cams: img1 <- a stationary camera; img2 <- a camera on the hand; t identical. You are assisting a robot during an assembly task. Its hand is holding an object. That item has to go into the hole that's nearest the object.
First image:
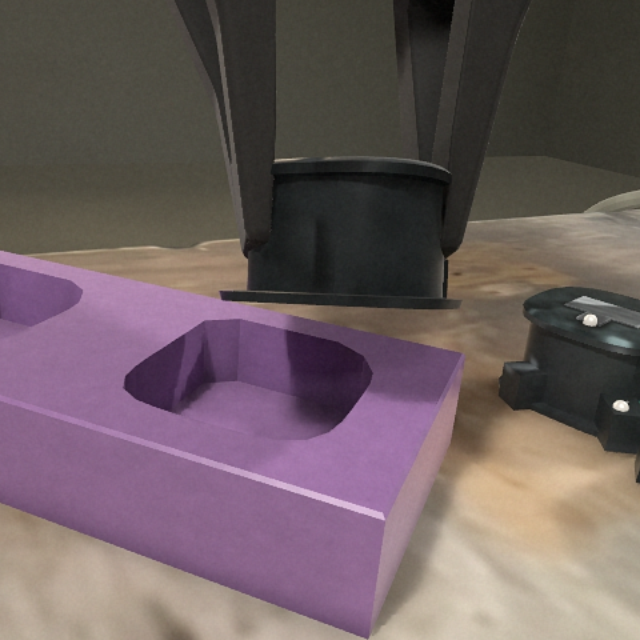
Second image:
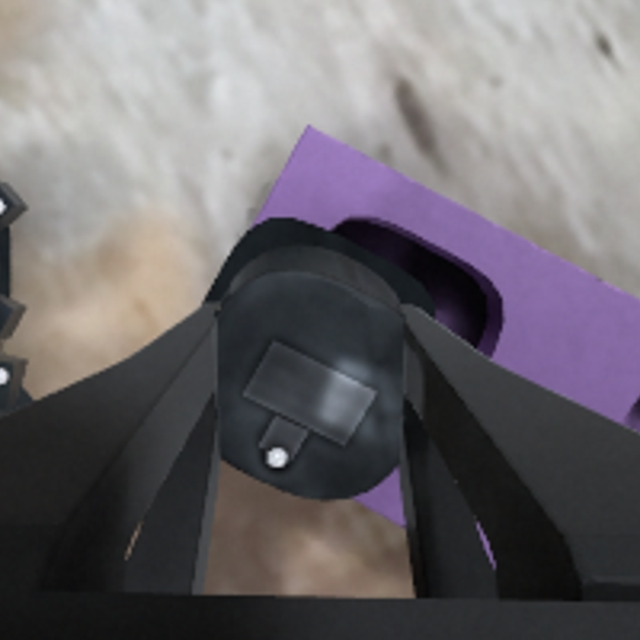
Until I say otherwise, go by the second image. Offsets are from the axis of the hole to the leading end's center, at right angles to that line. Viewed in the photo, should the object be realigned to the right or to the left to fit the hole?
Right
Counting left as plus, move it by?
-14.1 mm
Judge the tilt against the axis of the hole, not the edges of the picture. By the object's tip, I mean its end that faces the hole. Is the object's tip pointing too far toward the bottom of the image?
No
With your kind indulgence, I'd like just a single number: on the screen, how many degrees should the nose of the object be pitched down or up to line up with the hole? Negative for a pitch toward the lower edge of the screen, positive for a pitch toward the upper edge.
-20°
